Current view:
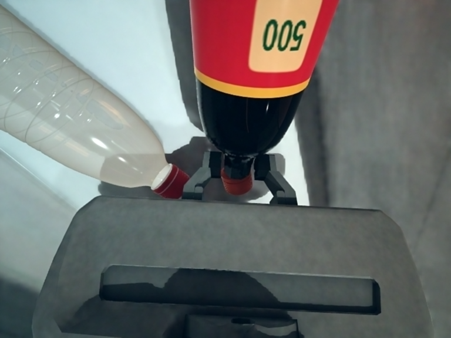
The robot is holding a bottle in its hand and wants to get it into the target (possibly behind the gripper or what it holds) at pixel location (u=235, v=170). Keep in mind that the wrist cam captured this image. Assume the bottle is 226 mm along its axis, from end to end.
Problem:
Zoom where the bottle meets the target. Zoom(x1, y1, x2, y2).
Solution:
zoom(170, 70, 300, 200)
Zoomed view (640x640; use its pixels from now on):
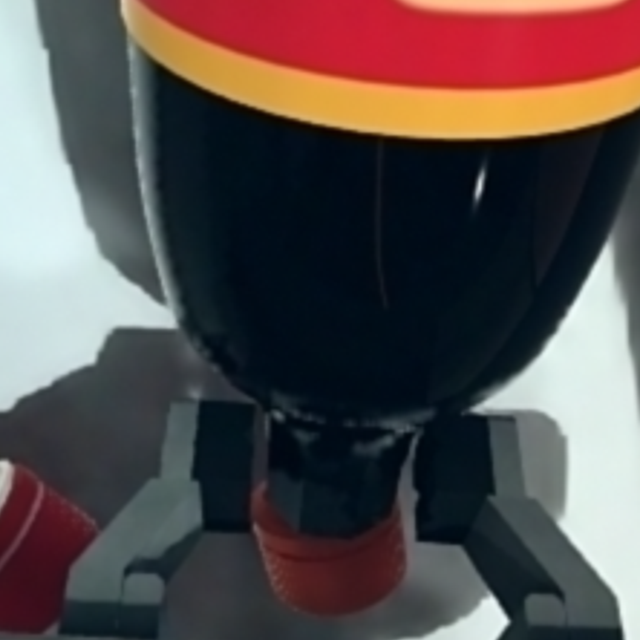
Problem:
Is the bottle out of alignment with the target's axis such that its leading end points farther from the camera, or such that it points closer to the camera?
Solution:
farther
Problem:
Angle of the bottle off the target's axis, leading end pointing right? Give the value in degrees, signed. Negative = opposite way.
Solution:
-13
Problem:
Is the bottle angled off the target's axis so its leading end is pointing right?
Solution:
no
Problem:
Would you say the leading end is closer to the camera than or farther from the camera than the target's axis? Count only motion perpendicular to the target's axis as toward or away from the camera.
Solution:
closer
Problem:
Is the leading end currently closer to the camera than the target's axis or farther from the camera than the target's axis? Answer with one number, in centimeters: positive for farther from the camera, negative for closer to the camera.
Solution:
-0.9
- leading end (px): [330, 489]
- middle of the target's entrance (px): [322, 492]
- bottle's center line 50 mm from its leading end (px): [362, 260]
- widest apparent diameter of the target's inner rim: 126 px
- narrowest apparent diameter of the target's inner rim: 69 px
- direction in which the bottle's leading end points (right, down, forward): [-0.05, 0.67, 0.74]
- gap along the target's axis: 0.6 cm
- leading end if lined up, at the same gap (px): [317, 466]
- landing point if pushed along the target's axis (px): [335, 516]
